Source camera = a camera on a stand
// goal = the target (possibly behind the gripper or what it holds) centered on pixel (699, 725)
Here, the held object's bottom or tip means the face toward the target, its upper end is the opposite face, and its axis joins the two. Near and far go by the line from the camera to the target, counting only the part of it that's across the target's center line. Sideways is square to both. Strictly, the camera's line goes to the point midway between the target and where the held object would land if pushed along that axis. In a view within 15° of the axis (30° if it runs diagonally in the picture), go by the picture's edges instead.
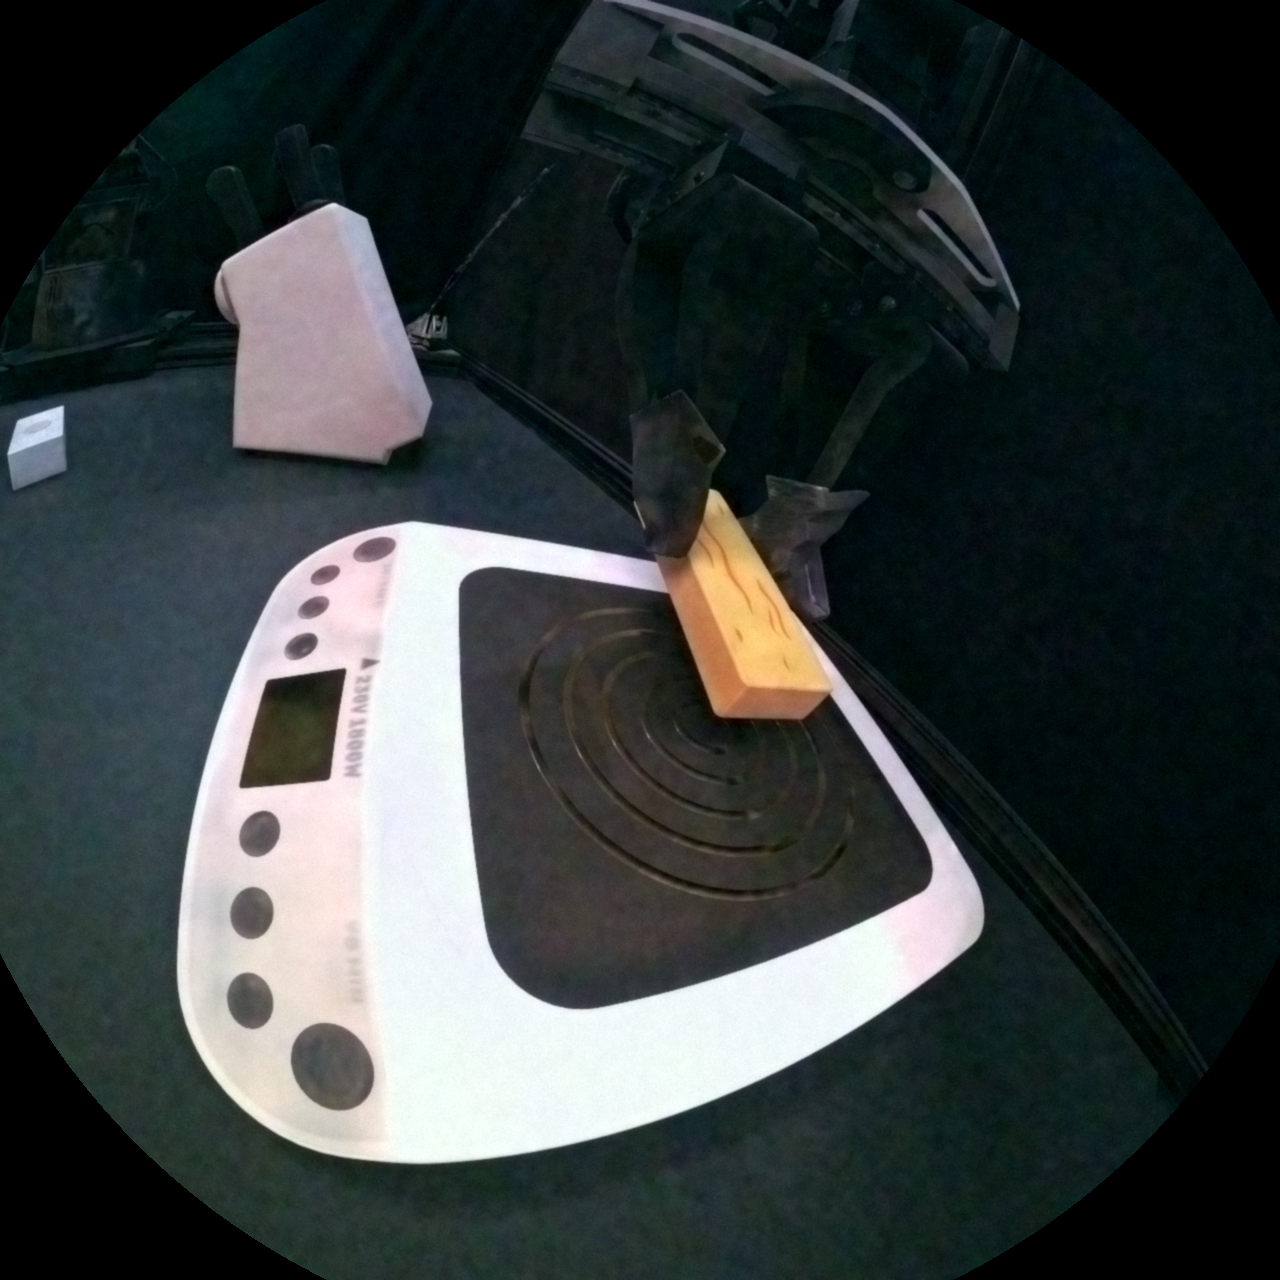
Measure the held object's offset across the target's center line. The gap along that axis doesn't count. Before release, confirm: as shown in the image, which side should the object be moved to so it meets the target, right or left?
Right
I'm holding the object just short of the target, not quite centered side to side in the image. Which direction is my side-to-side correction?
Rightward.
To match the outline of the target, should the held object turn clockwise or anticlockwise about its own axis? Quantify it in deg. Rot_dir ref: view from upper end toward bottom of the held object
0 degrees
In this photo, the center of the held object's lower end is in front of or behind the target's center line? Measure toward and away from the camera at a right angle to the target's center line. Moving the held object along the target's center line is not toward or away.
Behind
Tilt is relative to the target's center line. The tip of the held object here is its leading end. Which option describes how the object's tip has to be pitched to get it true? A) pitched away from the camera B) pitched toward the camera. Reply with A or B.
B
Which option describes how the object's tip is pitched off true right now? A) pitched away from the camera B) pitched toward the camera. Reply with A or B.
A
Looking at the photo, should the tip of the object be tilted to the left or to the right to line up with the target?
To the right.
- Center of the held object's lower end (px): (707, 595)
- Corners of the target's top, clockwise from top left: (402, 518), (775, 586), (1002, 919), (396, 1170)
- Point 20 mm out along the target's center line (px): (739, 665)
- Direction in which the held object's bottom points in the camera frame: [-0.40, 0.66, 0.64]
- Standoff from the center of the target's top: 21 mm
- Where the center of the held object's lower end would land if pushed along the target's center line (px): (674, 655)
